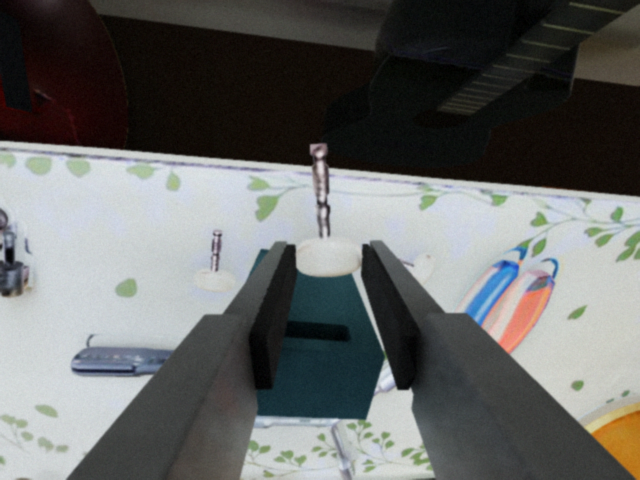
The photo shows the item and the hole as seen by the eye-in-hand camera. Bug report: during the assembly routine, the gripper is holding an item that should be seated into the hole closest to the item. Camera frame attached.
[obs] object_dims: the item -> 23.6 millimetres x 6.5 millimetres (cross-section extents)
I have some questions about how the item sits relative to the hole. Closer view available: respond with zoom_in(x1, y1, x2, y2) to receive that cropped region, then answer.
zoom_in(170, 100, 440, 370)
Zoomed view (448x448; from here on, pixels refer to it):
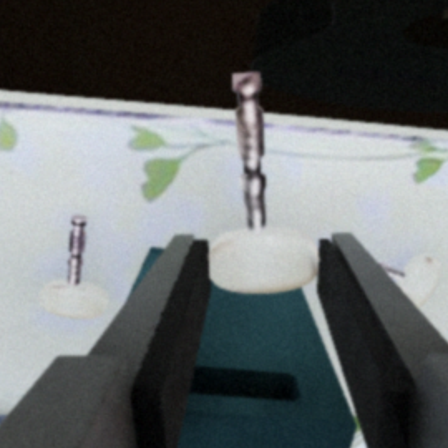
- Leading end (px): [265, 288]
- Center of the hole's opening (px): [239, 382]
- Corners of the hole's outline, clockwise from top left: [181, 364], [294, 374], [301, 401], [177, 392]
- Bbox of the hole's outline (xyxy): [177, 364, 301, 401]
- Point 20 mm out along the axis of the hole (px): [254, 300]
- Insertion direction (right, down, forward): [-0.15, 0.93, 0.32]
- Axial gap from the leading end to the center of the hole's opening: 18.9 mm
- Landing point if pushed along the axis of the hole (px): [252, 360]
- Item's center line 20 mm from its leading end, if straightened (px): [281, 200]
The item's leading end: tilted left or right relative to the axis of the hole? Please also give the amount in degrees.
12° right
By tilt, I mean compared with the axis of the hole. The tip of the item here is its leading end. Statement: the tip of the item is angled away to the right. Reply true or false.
true
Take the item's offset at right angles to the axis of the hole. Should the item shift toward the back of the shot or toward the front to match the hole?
Toward the front
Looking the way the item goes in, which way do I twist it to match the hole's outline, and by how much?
Counterclockwise, 5°
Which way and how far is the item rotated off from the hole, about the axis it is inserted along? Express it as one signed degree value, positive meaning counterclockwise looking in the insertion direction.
-5°
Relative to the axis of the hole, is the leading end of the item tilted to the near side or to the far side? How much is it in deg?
3° to the far side
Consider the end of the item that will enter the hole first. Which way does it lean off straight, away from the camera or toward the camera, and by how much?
Away from the camera, 3°
